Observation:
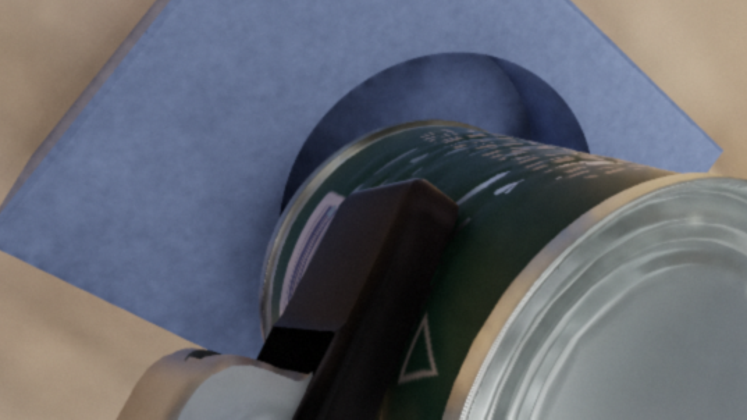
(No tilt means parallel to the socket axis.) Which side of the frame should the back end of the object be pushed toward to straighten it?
Left
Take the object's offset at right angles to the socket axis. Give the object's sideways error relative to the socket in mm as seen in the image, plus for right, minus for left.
-9 mm
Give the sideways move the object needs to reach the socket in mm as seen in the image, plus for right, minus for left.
+9 mm
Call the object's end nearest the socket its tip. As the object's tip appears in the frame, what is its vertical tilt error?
Tip tilted down
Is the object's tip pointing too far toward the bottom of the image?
Yes
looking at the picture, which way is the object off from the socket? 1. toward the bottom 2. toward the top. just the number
1
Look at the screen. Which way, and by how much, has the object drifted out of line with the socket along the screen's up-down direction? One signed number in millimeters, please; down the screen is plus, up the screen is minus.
+10 mm
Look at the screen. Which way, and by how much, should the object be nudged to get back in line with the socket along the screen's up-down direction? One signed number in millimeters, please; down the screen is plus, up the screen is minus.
-10 mm
